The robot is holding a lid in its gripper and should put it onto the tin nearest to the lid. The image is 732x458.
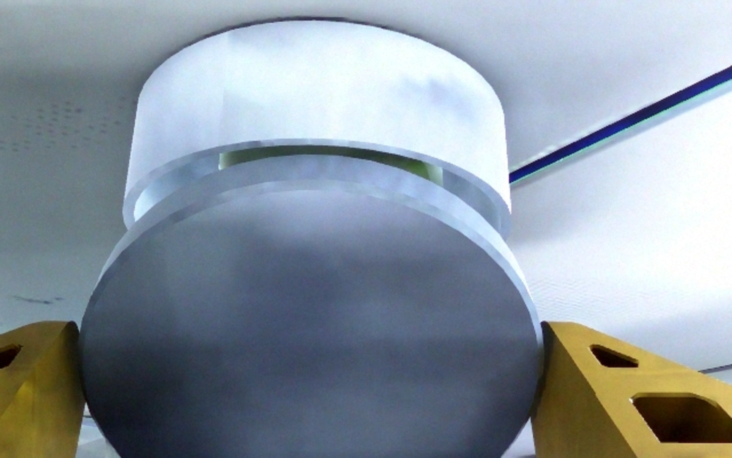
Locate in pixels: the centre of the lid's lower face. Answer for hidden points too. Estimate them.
[315, 351]
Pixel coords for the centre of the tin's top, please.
[319, 234]
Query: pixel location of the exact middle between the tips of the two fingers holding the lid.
[315, 349]
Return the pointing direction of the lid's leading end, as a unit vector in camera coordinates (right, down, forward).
[-0.04, -0.52, 0.85]
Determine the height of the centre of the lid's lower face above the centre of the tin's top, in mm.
21.3 mm
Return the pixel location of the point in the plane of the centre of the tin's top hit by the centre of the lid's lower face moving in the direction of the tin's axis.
[319, 227]
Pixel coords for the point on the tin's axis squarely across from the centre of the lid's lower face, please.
[315, 357]
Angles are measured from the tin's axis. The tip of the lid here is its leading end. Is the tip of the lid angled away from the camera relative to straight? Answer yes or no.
yes
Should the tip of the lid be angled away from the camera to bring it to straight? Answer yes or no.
no
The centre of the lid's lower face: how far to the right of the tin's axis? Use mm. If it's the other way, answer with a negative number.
-0.1
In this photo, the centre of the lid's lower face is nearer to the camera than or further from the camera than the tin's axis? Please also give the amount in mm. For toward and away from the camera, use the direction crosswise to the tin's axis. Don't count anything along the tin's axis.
nearer, 3.2 mm
